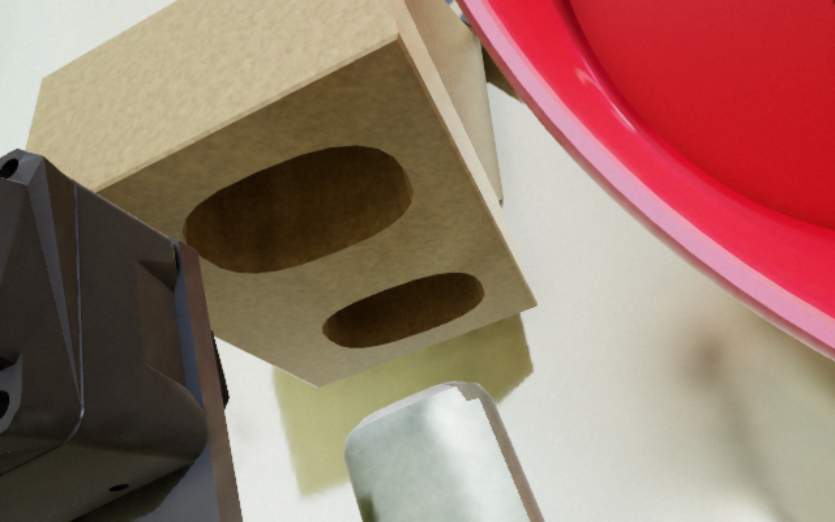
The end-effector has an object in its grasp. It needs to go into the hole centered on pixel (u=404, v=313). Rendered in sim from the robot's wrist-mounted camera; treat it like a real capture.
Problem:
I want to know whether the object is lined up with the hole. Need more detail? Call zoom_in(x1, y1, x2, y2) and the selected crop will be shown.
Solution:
zoom_in(230, 82, 670, 522)
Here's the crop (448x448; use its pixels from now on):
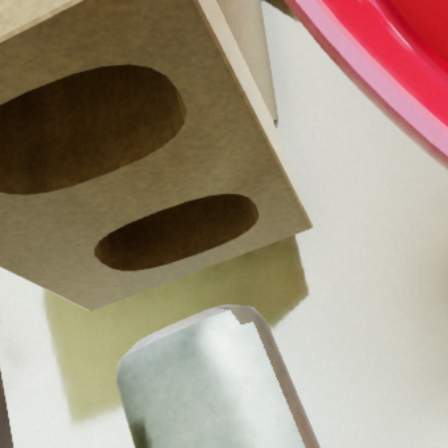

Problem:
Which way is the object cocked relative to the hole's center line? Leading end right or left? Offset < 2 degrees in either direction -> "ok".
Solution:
left

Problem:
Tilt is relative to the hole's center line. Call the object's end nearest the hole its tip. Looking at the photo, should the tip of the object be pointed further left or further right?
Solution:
It should be pointed further right.

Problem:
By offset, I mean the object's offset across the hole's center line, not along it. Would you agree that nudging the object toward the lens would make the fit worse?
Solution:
No

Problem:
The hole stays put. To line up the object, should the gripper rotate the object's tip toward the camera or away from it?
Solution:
Rotate the tip 8° away from the camera.

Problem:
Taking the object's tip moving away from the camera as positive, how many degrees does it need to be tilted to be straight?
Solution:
8°
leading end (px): [183, 326]
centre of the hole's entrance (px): [177, 235]
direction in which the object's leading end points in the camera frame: [-0.35, -0.84, 0.41]
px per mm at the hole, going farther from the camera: 1.7
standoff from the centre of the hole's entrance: 19 mm
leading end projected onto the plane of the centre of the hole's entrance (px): [170, 268]
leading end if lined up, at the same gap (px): [191, 298]
